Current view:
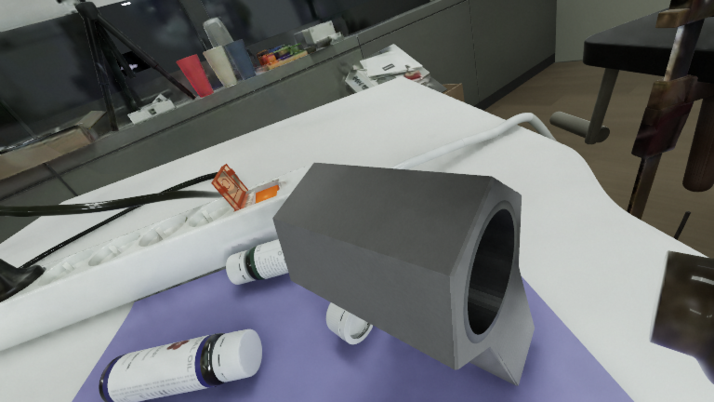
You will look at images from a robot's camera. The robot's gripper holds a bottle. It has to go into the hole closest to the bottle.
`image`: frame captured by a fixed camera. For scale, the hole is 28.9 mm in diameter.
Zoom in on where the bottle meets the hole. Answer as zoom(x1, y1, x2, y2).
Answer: zoom(344, 32, 714, 402)
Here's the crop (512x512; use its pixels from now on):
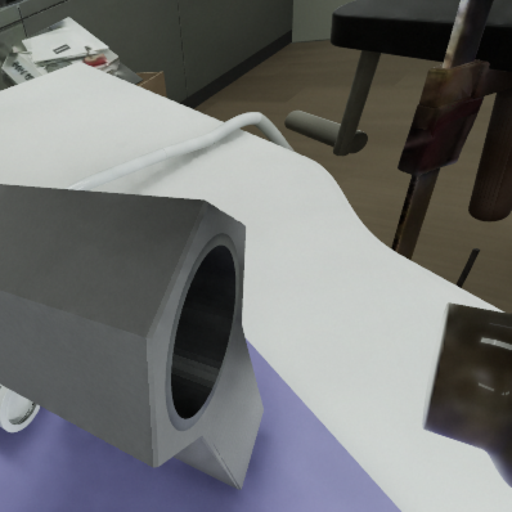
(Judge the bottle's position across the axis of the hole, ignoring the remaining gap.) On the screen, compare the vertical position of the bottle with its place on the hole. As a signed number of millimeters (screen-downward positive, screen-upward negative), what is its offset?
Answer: -3.6 mm
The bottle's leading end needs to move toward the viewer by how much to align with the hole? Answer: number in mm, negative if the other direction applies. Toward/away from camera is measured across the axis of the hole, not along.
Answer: +0.8
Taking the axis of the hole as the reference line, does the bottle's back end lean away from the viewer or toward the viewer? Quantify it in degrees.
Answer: 2° toward
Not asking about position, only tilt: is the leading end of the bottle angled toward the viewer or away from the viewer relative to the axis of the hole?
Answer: away
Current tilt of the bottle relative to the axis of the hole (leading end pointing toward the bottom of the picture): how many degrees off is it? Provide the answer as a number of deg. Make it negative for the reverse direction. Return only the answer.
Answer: -1
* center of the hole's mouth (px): (207, 331)
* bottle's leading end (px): (435, 365)
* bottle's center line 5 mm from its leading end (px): (496, 380)
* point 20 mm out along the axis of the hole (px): (364, 375)
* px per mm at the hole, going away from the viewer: 1.8
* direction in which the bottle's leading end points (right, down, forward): [-0.71, -0.15, 0.69]
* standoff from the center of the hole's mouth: 26.3 mm
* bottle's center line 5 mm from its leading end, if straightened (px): (496, 380)
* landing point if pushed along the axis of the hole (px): (214, 310)
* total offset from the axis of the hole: 3.7 mm
